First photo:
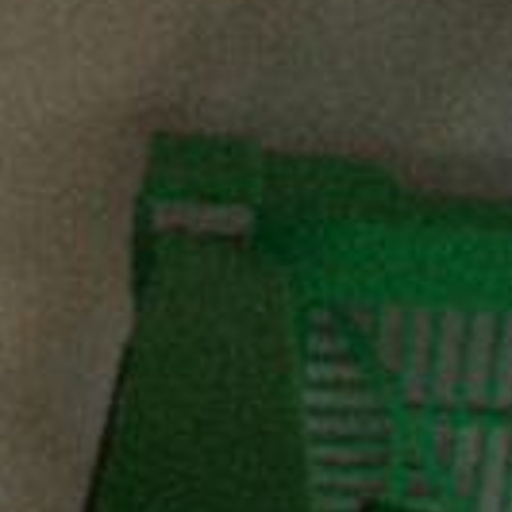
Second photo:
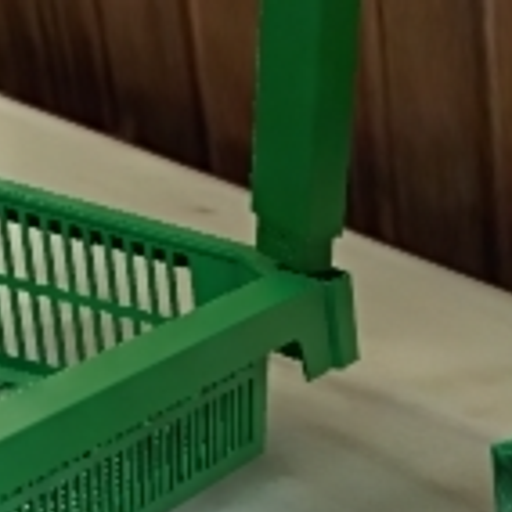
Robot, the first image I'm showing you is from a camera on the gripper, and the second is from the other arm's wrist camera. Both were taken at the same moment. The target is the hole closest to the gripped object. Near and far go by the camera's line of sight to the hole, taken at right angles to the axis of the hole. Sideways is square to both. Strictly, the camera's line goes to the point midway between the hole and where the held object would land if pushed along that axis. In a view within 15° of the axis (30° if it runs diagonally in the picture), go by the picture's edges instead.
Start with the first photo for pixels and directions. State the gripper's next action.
Tilt the gripped object's back end 11 degrees away from the viewer, pivoting on its leading end. Twist it 14 degrees anticlockwise, as seen from its back end. Move the gripped object 2.1 mm to the left and 4.4 mm toward the viewer. Then guide it straight in.
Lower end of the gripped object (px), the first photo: (207, 287)
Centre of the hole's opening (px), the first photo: (195, 253)
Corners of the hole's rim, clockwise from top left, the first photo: (143, 199), (254, 205), (246, 305), (138, 299)
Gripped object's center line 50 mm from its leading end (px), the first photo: (200, 402)
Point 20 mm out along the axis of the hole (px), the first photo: (190, 314)
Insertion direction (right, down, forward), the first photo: [0.03, -0.32, 0.95]
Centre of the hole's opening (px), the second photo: (310, 269)
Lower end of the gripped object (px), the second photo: (292, 259)
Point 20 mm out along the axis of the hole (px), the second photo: (302, 198)
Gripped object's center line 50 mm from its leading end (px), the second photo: (303, 88)
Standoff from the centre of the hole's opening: 2.0 mm
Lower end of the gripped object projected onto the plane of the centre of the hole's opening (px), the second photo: (293, 266)
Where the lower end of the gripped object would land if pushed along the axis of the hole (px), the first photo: (208, 281)
